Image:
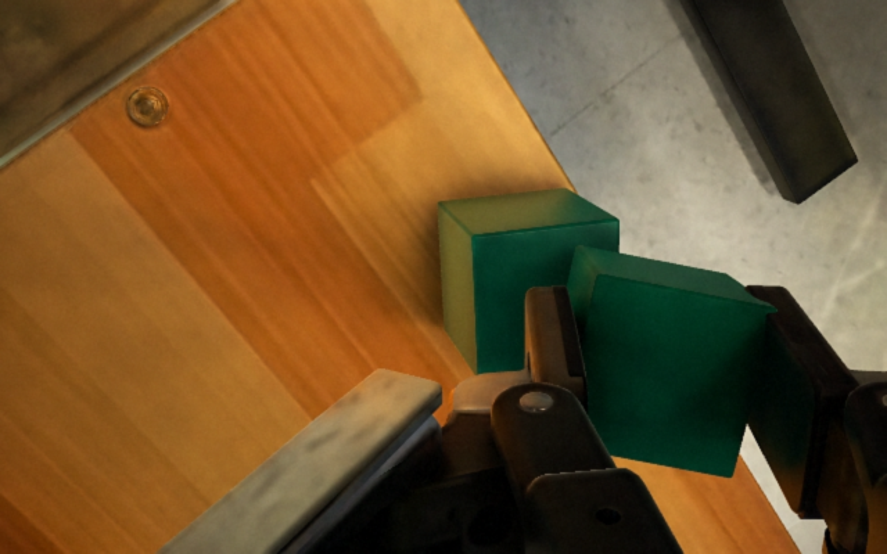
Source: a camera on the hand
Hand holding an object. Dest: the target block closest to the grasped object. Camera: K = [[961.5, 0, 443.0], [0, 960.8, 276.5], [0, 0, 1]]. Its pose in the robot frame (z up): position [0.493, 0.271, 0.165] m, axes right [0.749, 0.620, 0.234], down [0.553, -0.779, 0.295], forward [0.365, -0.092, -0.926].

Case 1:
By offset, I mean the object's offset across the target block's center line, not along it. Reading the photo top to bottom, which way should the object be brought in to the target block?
Toward the top
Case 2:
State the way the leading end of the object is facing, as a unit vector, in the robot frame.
[0.27, 0.07, -0.96]
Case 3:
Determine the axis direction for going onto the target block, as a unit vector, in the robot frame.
[0.00, 0.00, -1.00]
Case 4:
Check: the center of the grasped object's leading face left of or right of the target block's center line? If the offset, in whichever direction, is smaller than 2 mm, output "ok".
Right
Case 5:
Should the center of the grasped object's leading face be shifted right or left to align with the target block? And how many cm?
1.44 cm left
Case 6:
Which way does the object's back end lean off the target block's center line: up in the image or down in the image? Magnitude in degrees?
6.6° up
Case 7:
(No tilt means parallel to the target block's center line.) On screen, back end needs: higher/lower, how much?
Lower, 6.6°
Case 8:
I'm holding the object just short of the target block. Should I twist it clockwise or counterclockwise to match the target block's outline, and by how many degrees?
Counterclockwise, 14.6 degrees.
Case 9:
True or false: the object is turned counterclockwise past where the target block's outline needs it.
False
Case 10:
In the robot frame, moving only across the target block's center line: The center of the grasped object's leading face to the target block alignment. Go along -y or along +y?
-y
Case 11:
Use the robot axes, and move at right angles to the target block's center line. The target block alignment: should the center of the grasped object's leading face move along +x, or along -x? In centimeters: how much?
1.43 cm -x
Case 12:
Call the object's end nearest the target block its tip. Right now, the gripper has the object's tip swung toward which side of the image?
Right
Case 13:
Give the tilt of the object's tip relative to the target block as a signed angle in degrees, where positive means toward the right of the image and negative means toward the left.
+14.5°
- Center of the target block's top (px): (549, 301)
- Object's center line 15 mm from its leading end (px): (649, 354)
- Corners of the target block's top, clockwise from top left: (471, 235), (621, 217), (620, 362), (477, 384)
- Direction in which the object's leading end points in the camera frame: [0.02, -0.19, 0.98]
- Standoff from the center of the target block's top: 0.76 cm
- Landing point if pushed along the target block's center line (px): (618, 319)
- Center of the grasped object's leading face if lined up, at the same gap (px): (562, 314)
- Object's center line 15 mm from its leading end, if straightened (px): (670, 363)
